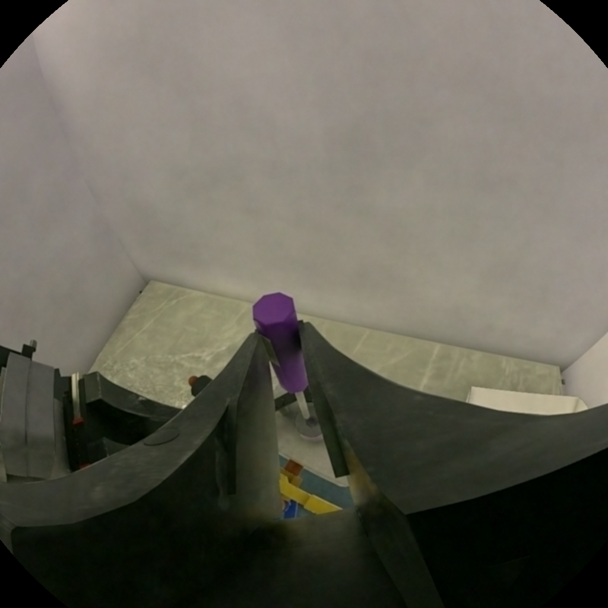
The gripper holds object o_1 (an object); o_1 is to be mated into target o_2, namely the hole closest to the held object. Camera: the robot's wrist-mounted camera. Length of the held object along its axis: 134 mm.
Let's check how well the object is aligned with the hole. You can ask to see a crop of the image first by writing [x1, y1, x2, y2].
[260, 360, 360, 460]
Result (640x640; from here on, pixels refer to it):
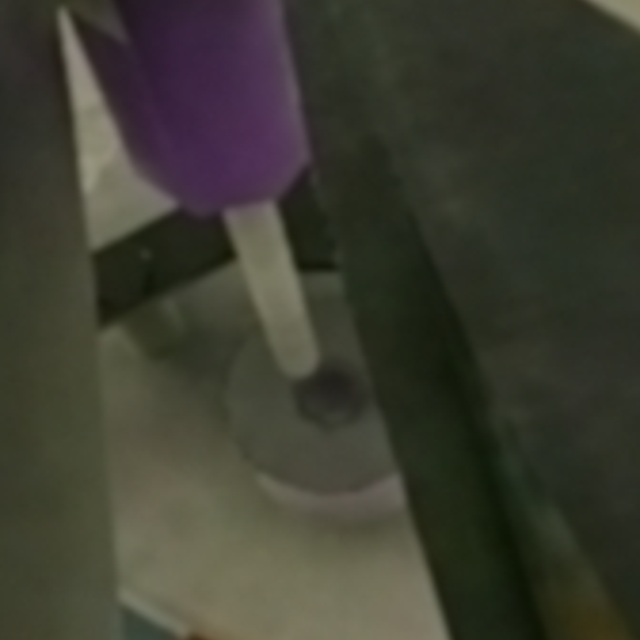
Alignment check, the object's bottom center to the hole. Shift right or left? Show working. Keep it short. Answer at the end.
Bottom at [300, 367], hole at [330, 392]
Gap along the axis ≈ 8.4 mm
Pushed straight in, it lands at [306, 383]
Its miss has a component of 23.8 px left
Scale that way ≈ 7.67 px/mm
Offset = 23.8 / 7.67 = 3.1 mm
=> right
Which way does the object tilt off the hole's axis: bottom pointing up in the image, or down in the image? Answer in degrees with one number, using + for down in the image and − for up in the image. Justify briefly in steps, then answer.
Bottom at [300, 367]
50 mm back along its center line: [251, 216]
If it were straight, that would be at [255, 243]
The difference has a component of 27.5 px up in the image
At about 9.19 px/mm, that's 27.5 / 9.19 = 3.0 mm
Its back end leans asin(3.0 / 50) = 3° that way, so its bottom points down in the image
=> 3
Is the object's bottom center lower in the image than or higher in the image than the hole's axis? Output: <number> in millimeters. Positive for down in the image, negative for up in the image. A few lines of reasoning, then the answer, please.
Bottom at [300, 367], hole at [330, 392]
Gap along the axis ≈ 8.4 mm
Pushed straight in, it lands at [306, 383]
Its miss has a component of 10.4 px up in the image
Scale that way ≈ 7.18 px/mm
Offset = 10.4 / 7.18 = 1.4 mm
=> -1.4
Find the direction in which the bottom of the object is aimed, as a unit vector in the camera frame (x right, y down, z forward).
[0.11, 0.67, 0.73]
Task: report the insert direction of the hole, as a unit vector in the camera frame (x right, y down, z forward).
[0.10, 0.63, 0.77]
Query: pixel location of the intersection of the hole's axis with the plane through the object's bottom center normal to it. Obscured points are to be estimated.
[325, 377]
